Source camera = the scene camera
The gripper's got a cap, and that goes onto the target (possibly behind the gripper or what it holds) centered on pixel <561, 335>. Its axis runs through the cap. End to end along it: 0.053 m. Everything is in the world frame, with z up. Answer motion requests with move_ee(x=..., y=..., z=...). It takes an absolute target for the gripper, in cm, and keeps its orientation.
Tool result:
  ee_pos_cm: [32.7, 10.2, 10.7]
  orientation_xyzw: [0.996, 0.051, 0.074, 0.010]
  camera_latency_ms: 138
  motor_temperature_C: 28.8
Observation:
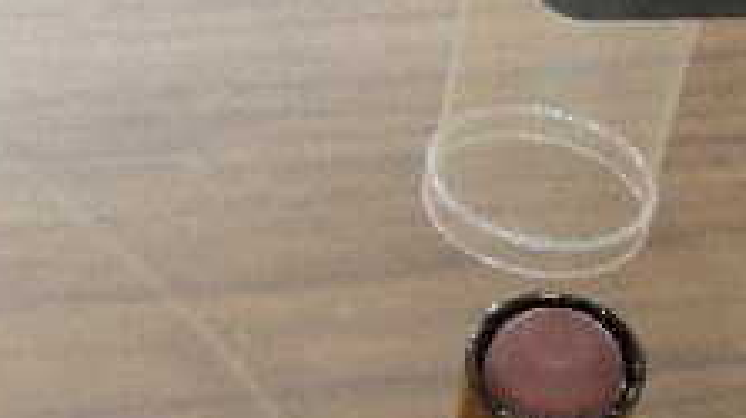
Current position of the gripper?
[32.7, 10.2, 10.7]
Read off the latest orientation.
[0.996, 0.051, 0.074, 0.010]
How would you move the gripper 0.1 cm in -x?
move_ee(x=32.6, y=10.2, z=10.7)
